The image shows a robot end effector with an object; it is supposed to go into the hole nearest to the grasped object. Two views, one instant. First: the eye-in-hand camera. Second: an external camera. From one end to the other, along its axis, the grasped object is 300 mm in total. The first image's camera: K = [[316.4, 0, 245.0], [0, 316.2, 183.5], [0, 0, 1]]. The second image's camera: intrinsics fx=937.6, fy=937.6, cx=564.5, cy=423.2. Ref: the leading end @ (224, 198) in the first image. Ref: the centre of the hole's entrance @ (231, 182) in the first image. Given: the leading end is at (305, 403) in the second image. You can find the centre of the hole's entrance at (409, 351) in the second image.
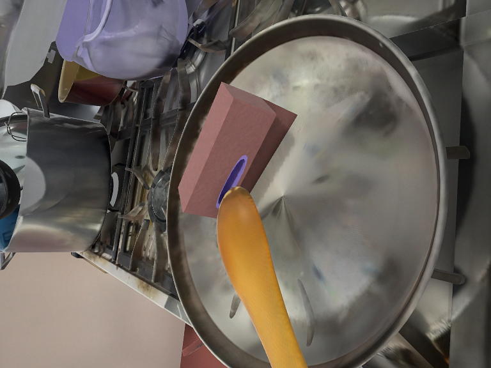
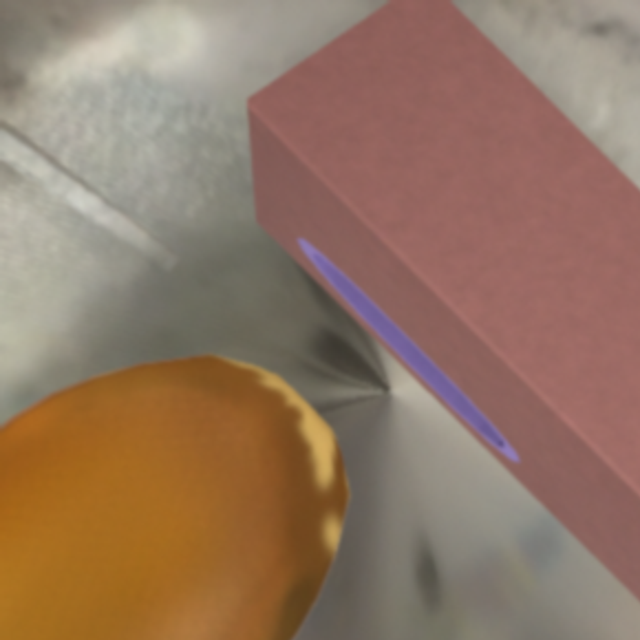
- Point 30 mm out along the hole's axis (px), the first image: (242, 207)
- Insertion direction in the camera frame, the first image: [-0.28, -0.55, 0.79]
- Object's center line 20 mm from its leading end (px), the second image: (189, 502)
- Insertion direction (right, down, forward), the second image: [0.65, -0.66, 0.38]
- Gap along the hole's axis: 19.2 mm
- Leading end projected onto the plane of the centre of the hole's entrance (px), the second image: (403, 318)
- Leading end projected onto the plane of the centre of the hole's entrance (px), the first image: (218, 183)
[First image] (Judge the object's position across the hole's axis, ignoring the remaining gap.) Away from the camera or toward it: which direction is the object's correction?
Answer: Away from the camera.
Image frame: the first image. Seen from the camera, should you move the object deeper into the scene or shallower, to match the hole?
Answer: Deeper
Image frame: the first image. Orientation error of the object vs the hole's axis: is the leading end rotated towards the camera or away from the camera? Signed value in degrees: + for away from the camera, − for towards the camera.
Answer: -1
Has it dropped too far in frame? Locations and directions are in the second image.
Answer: No
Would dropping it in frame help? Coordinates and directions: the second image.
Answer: Yes
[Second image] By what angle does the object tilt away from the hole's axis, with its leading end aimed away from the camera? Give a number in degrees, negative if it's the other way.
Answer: -1
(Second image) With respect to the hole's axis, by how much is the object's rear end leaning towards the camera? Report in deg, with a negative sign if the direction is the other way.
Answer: -1
